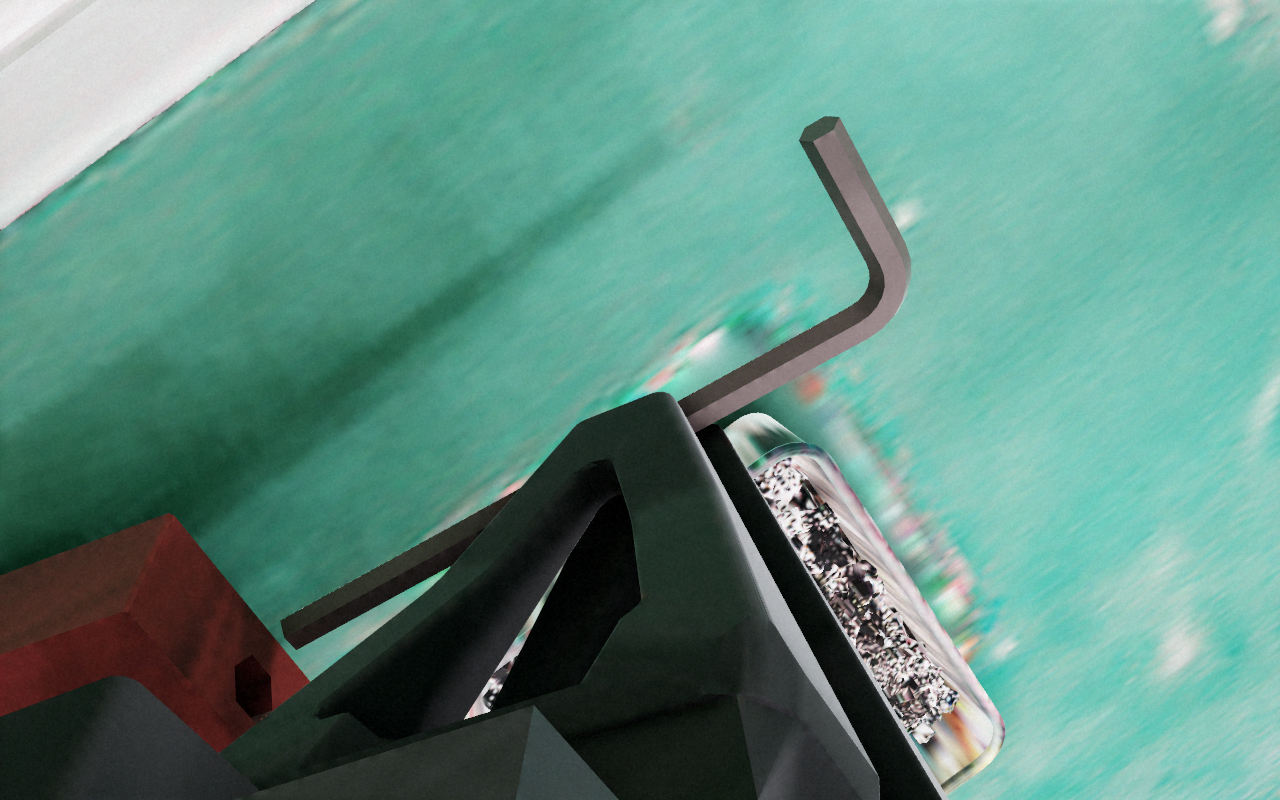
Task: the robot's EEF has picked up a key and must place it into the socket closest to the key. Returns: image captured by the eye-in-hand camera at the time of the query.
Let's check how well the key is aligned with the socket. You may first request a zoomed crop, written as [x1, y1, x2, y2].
[150, 490, 460, 800]
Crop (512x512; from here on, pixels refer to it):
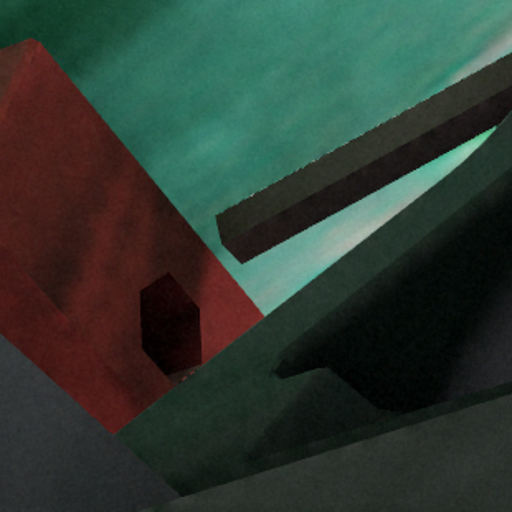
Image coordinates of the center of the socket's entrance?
(171, 328)
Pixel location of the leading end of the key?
(234, 236)
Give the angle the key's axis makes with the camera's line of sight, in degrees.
62 degrees
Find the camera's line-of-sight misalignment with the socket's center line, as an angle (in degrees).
57 degrees
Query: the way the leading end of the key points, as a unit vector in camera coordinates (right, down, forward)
[-0.86, 0.48, 0.18]
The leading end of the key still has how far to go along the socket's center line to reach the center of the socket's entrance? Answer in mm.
7.0 mm
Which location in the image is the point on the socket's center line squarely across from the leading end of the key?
(242, 305)
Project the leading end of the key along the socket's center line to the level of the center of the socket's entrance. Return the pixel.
(165, 259)
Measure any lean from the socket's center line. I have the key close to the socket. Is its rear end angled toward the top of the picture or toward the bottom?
Top
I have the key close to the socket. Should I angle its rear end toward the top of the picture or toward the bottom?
Bottom
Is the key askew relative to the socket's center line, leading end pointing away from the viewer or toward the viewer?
toward
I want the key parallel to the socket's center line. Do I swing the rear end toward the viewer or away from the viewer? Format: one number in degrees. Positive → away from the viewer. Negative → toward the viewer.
-3
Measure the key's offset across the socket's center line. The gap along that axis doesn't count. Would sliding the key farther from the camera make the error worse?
Yes
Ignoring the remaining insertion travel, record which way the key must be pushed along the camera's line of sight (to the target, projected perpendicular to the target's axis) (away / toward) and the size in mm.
Toward, 2.0 mm
